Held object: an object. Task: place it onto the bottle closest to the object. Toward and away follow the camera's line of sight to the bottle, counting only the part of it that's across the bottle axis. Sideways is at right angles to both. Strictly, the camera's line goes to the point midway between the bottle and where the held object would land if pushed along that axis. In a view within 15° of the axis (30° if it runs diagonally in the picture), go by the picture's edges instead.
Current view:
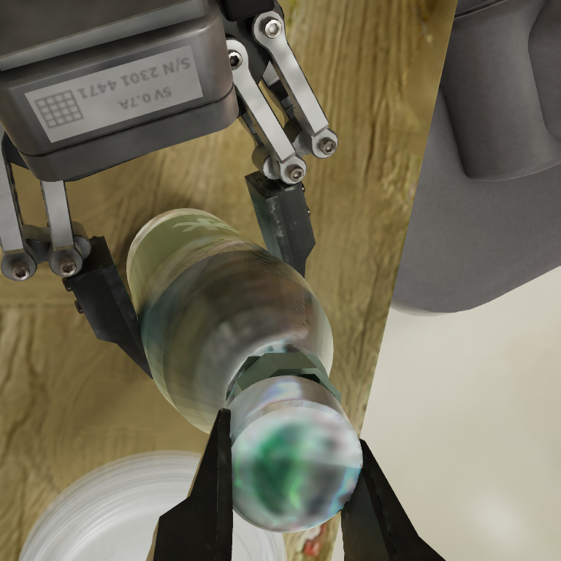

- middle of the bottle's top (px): (293, 415)
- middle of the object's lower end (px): (282, 437)
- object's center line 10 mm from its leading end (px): (290, 460)
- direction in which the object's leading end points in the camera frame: [-0.15, -0.25, 0.96]
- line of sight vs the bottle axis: 32°
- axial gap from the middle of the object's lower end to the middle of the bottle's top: 5.5 mm
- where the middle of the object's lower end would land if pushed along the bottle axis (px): (276, 426)
